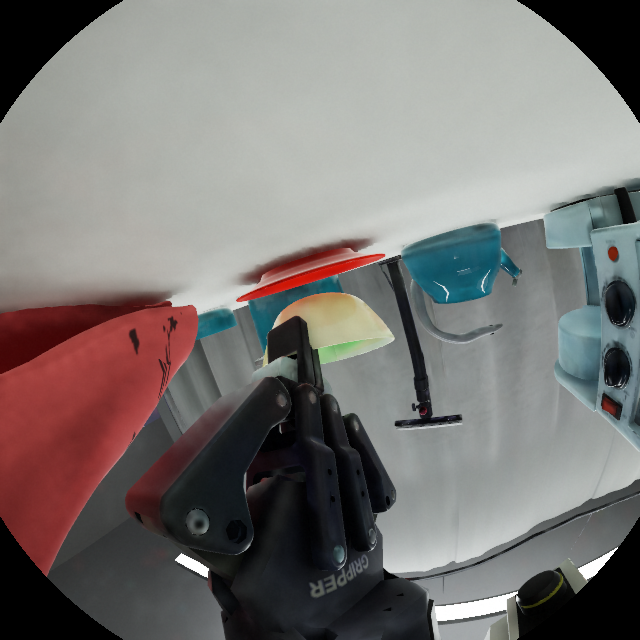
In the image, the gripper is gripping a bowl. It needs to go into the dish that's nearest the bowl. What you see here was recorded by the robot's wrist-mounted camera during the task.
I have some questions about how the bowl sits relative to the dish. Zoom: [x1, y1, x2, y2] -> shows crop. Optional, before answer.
[200, 150, 440, 390]
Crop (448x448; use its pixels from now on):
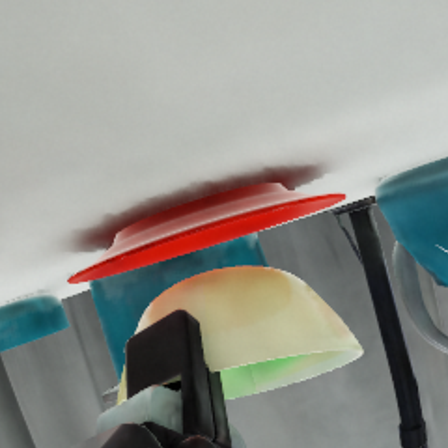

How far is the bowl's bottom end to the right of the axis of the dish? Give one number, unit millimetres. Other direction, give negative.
0.3

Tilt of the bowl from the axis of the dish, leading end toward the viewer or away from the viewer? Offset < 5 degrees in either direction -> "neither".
away

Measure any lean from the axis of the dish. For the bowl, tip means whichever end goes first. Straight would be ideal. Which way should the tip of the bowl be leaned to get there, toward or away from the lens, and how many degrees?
Toward the lens, 21.5°
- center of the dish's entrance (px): [203, 240]
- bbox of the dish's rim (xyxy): [84, 202, 322, 279]
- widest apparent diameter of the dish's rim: 250 px
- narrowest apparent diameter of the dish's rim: 14 px
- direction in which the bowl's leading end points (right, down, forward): [-0.21, -0.94, 0.26]
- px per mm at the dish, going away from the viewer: 0.1
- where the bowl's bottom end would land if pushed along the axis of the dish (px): [204, 240]
